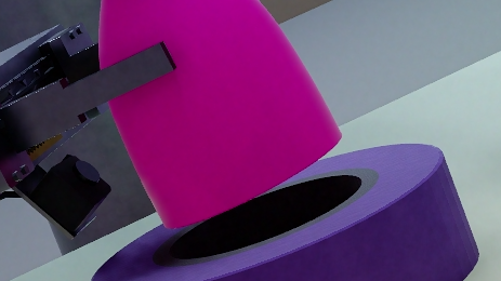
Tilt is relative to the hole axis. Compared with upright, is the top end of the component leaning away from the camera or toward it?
away
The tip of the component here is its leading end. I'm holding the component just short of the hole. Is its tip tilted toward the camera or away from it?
Toward the camera.
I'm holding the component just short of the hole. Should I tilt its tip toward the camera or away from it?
Away from the camera.
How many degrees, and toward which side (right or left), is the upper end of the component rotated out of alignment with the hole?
6° to the left
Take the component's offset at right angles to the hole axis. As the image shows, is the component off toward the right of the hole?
Yes
